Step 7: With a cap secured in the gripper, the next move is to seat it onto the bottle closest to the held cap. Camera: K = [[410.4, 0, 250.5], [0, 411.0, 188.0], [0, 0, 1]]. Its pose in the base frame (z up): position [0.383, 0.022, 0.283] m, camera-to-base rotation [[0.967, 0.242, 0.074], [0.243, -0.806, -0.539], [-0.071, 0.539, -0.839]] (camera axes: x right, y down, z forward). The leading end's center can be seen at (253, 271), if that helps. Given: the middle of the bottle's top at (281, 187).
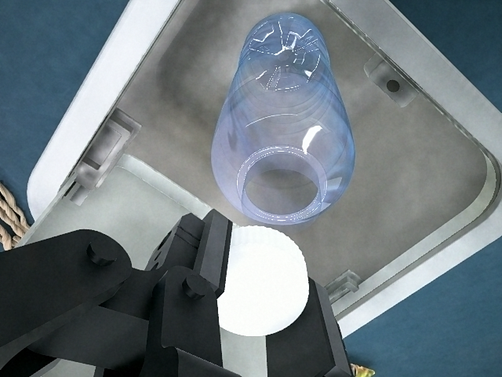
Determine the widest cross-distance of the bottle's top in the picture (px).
92

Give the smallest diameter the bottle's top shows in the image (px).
77

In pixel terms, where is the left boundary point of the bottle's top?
(235, 184)

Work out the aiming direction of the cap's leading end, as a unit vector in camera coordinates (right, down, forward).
[0.01, -0.38, 0.93]

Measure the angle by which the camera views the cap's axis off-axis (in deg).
33

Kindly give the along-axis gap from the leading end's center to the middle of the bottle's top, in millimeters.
26.2

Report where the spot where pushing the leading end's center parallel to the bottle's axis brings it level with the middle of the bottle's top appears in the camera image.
(258, 219)

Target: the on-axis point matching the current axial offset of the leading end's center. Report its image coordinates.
(280, 236)

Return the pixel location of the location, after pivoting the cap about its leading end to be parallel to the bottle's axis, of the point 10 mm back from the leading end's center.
(251, 296)

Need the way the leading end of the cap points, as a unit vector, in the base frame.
[-0.01, -0.19, -0.98]

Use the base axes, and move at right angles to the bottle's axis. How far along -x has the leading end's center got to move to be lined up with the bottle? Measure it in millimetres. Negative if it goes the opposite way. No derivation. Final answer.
-3.9

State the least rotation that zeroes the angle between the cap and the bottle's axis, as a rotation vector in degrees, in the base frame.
[11, -1, 0]

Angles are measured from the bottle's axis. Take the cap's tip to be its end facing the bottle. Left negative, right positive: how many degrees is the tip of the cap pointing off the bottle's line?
-3°

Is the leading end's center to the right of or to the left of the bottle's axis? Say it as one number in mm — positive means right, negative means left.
-7.2

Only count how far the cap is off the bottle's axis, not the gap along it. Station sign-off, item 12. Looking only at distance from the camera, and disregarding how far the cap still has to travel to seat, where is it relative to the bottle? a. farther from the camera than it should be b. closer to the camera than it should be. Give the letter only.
a

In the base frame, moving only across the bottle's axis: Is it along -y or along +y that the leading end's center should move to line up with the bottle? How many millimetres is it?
15.4 mm +y

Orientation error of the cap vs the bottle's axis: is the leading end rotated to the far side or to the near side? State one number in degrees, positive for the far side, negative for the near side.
11

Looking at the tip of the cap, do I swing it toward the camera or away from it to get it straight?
Toward

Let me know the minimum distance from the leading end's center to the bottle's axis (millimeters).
15.9
